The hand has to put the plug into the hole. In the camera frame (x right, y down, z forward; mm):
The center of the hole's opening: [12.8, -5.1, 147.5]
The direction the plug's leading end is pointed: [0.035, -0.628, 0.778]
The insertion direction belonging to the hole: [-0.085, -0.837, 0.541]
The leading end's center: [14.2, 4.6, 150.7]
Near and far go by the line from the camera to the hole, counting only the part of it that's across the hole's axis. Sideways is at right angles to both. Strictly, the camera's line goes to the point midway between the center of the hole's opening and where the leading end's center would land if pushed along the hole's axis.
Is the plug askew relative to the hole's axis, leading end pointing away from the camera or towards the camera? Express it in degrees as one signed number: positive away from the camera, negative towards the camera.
19

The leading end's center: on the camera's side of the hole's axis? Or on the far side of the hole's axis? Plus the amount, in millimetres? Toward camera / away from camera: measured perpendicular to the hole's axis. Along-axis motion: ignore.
8.1 mm to the far side

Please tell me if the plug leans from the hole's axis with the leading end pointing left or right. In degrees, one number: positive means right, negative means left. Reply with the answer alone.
4
